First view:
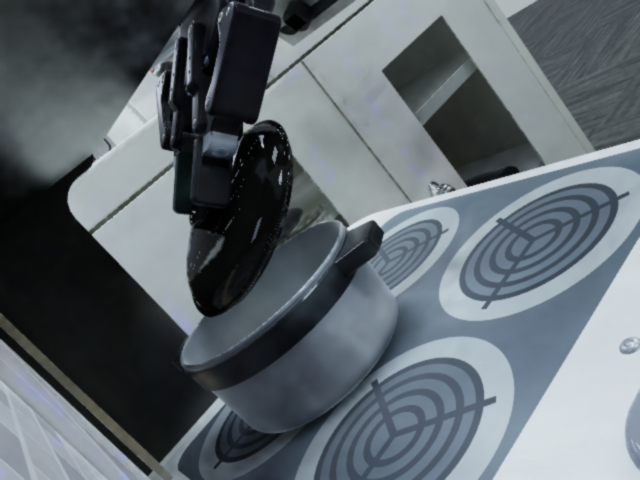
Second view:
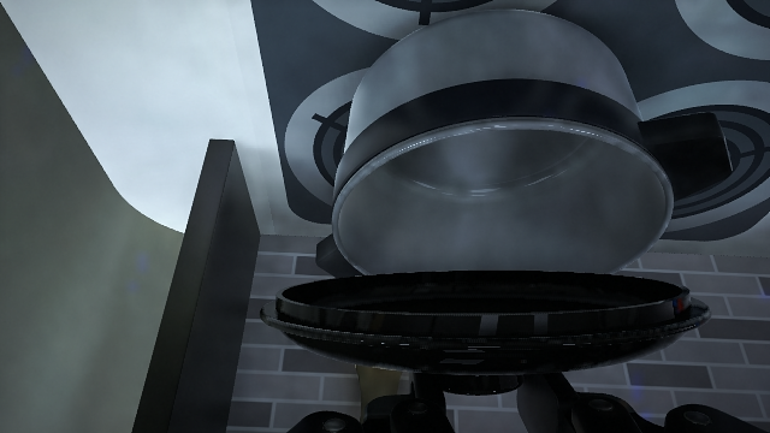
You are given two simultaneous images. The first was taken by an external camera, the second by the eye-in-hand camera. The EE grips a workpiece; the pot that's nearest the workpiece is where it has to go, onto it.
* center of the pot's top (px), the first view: (259, 288)
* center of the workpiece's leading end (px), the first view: (242, 219)
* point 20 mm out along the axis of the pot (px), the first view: (236, 263)
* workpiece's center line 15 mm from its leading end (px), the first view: (220, 211)
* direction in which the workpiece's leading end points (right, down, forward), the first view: [0.82, 0.29, 0.49]
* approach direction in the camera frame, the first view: [0.63, 0.74, 0.24]
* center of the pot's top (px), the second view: (495, 236)
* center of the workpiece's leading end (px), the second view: (471, 285)
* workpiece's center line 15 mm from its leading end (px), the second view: (472, 335)
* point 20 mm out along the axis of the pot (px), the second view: (499, 285)
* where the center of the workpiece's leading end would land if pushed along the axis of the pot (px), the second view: (465, 193)
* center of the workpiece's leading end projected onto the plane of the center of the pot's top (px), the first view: (278, 259)
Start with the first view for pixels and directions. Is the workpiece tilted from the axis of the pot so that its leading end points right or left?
right
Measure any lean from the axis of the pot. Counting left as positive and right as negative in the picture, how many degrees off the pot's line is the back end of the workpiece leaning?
27.9°
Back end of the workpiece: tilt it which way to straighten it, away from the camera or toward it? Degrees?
Away from the camera, 16.2°
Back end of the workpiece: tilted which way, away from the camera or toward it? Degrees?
Toward the camera, 16.2°
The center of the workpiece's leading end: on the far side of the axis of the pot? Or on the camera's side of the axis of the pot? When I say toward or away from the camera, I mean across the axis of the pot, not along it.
far side
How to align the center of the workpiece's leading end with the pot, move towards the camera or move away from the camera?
towards
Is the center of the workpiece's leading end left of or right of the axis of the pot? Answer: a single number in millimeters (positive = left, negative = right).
-19.8
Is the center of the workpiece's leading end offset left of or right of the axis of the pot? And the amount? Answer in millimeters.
19.8 mm right
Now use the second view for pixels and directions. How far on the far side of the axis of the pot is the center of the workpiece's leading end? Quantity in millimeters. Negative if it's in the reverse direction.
-29.5
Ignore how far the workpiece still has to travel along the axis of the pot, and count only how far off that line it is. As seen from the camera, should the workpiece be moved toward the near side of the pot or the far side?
far
